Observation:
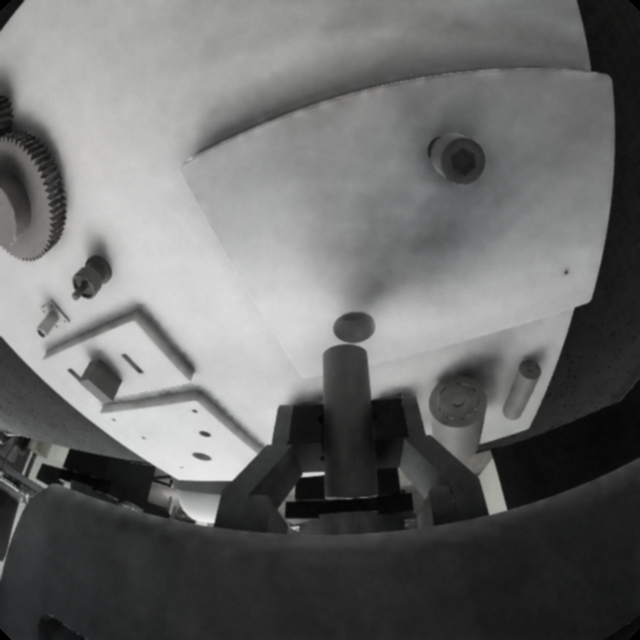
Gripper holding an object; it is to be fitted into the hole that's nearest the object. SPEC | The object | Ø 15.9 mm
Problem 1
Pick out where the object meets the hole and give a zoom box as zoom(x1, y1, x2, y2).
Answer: zoom(210, 270, 500, 560)
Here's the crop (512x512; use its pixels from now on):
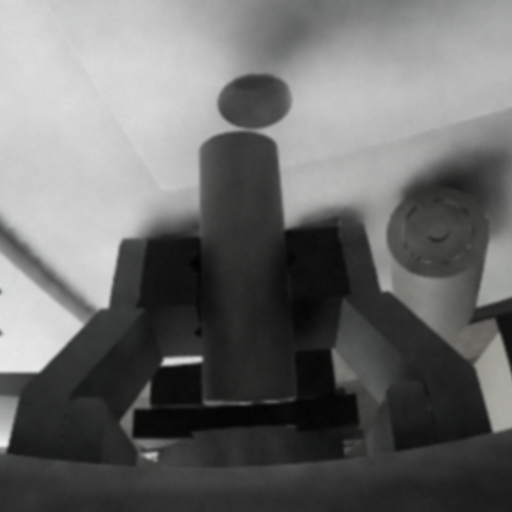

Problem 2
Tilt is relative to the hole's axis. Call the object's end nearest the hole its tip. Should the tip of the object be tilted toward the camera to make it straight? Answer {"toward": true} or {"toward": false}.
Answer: {"toward": false}

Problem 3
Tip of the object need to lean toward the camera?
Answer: No

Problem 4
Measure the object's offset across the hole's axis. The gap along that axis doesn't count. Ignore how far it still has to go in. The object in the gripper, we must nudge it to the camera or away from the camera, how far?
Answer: Away from the camera, 2 mm.

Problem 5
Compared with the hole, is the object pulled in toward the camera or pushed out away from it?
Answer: Pulled in

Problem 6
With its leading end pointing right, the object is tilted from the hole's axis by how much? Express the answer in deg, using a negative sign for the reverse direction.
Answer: 0.9

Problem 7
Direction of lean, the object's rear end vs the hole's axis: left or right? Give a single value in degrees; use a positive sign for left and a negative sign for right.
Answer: 0.9
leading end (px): [238, 149]
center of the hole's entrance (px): [255, 102]
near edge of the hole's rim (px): [253, 74]
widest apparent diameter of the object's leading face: 79 px
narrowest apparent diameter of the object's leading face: 37 px
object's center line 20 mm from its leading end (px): [243, 244]
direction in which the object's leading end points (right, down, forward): [-0.01, -0.83, 0.56]
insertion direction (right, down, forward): [0.00, -0.66, 0.75]
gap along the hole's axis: 15 mm
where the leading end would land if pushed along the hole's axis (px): [234, 97]
